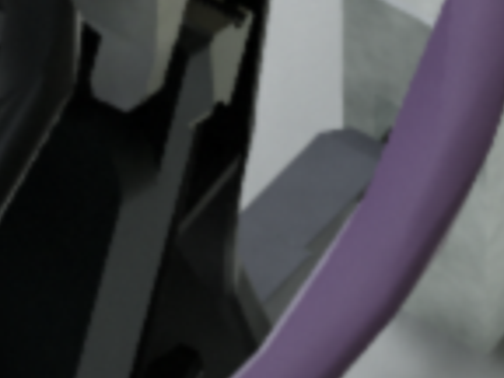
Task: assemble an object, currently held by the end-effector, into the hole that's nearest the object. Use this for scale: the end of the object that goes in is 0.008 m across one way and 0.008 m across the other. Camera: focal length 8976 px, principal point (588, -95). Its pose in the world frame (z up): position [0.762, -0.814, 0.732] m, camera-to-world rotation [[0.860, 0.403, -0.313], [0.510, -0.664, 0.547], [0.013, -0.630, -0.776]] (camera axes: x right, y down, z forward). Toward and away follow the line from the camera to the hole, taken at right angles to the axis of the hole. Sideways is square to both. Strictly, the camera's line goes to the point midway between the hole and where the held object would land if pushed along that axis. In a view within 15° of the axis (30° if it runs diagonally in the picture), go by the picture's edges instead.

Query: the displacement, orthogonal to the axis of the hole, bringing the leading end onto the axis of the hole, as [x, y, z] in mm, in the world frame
[3.5, -0.2, 2.9]
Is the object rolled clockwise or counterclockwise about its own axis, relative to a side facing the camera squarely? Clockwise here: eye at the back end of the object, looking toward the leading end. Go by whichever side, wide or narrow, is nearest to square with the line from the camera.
Counterclockwise
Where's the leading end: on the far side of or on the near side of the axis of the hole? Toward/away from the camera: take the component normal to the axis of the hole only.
Far side
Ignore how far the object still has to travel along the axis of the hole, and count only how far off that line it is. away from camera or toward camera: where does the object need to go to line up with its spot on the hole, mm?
toward camera, 4 mm
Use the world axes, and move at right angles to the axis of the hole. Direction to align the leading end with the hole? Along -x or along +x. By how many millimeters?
+x, 3 mm
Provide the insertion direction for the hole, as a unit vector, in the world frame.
[0.06, 1.00, 0.00]
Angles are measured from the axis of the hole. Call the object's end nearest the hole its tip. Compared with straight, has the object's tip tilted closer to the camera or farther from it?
Farther from the camera.
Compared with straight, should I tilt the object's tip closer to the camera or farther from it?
Closer to the camera.
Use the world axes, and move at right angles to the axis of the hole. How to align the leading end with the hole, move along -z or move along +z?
+z
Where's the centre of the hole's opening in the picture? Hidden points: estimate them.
(411, 140)
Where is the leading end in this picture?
(372, 153)
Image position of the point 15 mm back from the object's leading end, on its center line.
(288, 240)
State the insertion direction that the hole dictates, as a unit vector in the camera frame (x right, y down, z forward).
[0.56, -0.64, 0.53]
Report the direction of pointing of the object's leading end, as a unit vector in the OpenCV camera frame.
[0.53, -0.54, 0.65]
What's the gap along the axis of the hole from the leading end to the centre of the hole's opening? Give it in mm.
2 mm
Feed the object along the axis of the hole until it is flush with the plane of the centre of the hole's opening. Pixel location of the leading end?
(382, 142)
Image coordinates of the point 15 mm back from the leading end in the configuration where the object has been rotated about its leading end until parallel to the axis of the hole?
(285, 253)
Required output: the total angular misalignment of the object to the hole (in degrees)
9 degrees
